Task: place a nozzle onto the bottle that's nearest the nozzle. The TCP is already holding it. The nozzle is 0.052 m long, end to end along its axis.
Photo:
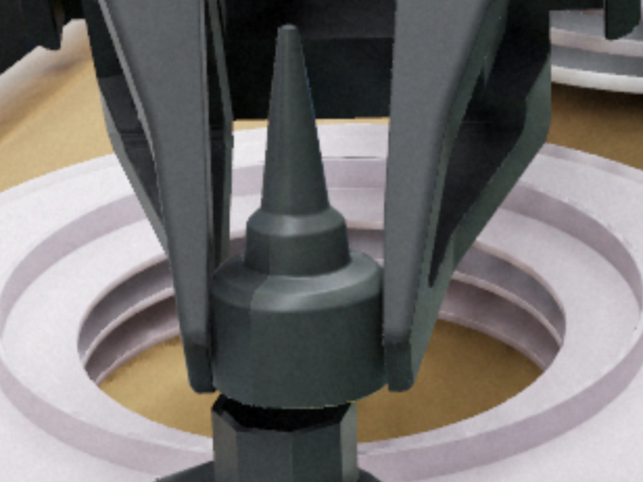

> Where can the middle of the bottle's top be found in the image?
(283, 402)
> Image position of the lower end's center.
(301, 377)
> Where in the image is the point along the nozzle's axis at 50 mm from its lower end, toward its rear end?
(288, 40)
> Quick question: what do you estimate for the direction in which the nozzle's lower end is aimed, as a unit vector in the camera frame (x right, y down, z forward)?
[0.03, 0.95, 0.30]
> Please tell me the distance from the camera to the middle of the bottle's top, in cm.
47.5 cm
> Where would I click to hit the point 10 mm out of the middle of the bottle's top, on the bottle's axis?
(280, 341)
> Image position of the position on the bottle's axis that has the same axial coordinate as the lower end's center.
(282, 371)
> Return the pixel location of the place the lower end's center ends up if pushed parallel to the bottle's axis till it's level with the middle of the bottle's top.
(303, 408)
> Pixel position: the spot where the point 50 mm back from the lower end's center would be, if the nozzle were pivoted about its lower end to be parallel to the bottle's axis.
(288, 57)
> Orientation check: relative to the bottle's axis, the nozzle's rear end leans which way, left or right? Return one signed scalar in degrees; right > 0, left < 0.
0
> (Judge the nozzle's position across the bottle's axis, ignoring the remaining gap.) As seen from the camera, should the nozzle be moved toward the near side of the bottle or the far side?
far
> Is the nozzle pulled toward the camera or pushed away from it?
pulled
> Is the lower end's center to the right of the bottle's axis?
yes
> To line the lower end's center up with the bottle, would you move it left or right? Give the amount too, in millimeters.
left, 3 mm
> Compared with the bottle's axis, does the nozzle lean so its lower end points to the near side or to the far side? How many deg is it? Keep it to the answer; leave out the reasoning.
near side, 8°
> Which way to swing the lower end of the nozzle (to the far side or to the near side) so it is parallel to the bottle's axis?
far side
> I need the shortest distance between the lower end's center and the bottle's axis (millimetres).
3 mm
